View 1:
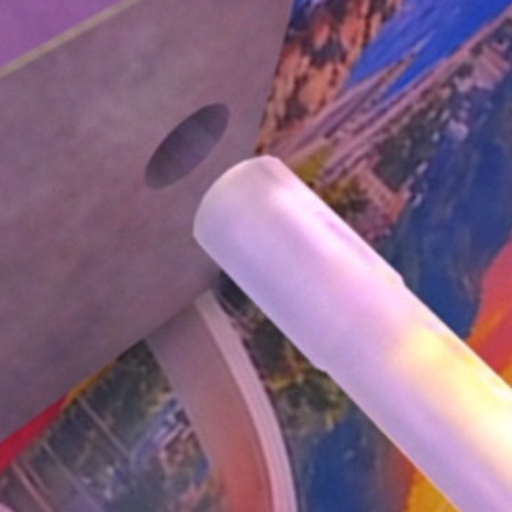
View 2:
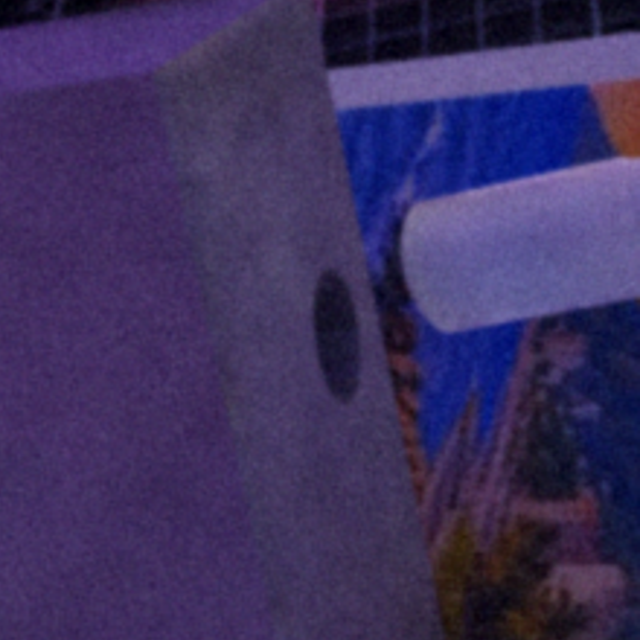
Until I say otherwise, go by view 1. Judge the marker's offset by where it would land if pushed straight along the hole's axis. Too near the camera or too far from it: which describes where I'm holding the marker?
Too near the camera.

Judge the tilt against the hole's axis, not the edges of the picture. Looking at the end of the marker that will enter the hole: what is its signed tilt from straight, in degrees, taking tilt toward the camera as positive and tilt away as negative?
-8°
